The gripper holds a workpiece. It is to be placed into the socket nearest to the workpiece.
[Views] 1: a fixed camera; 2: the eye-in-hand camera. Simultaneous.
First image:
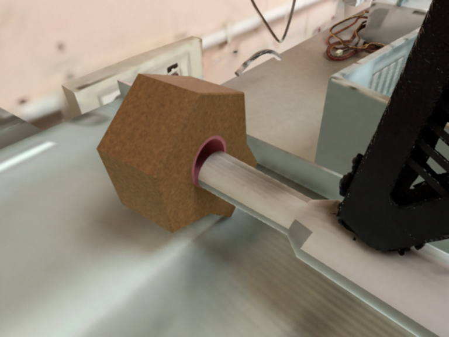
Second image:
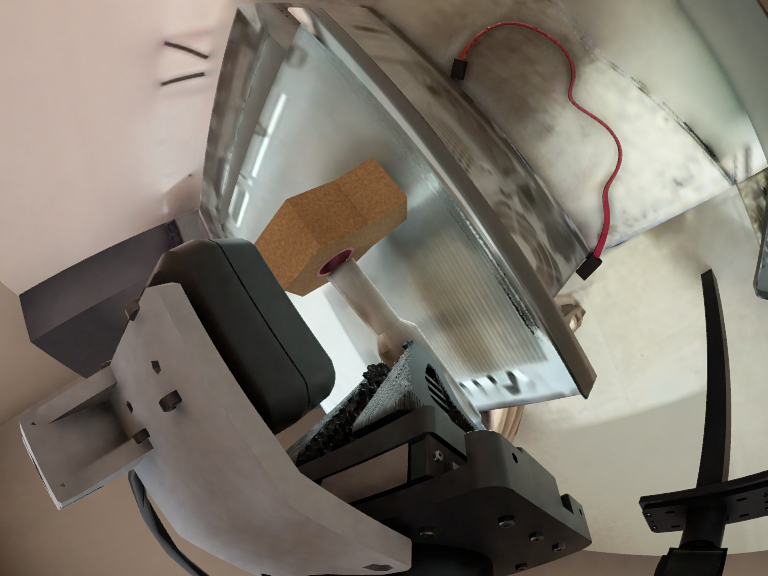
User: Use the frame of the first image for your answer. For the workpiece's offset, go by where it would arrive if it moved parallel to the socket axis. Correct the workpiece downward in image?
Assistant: No

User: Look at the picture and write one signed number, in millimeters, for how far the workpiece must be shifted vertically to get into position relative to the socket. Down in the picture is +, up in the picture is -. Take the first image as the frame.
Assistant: -2.4 mm

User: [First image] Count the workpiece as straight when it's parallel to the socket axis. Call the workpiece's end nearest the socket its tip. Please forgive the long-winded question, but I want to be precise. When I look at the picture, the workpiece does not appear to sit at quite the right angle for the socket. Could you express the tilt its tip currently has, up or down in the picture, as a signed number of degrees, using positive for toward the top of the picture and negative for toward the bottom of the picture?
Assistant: +5°
